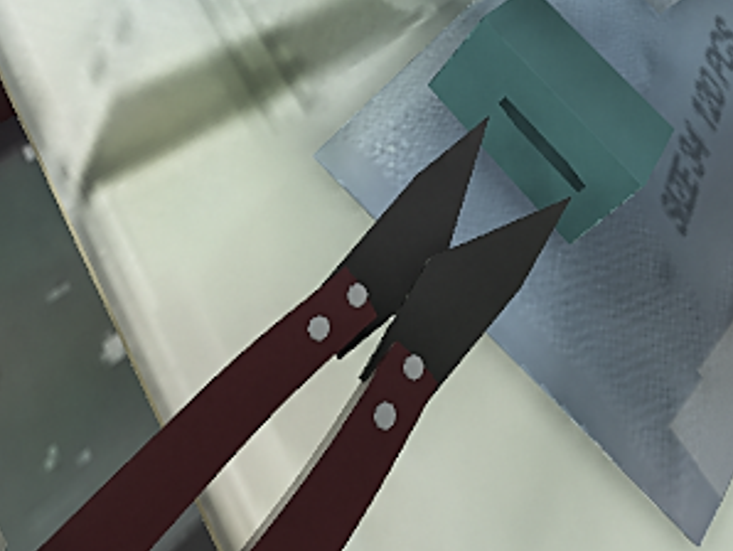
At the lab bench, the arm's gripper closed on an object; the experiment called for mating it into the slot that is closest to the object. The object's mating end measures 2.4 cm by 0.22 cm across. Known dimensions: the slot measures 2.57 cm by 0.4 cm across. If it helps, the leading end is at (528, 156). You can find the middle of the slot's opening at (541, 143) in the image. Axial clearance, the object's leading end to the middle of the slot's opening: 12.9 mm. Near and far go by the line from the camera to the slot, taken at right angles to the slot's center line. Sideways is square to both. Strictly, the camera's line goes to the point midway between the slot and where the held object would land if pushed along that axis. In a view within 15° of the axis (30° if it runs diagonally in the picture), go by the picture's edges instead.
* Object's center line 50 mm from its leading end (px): (349, 369)
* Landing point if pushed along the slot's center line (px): (555, 124)
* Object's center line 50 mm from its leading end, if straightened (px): (360, 355)
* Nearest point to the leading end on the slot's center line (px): (513, 176)
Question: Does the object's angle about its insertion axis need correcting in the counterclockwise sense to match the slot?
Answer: No.
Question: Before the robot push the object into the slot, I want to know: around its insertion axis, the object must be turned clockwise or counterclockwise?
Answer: Clockwise
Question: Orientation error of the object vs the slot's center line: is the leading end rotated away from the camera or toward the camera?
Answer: Toward
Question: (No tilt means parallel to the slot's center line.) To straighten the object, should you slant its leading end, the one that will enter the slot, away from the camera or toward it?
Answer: away
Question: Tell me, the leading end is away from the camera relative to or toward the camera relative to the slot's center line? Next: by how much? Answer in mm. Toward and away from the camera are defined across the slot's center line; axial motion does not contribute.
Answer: Toward, 6.9 mm
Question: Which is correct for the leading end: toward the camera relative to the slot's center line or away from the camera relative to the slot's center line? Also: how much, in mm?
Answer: Toward, 6.9 mm
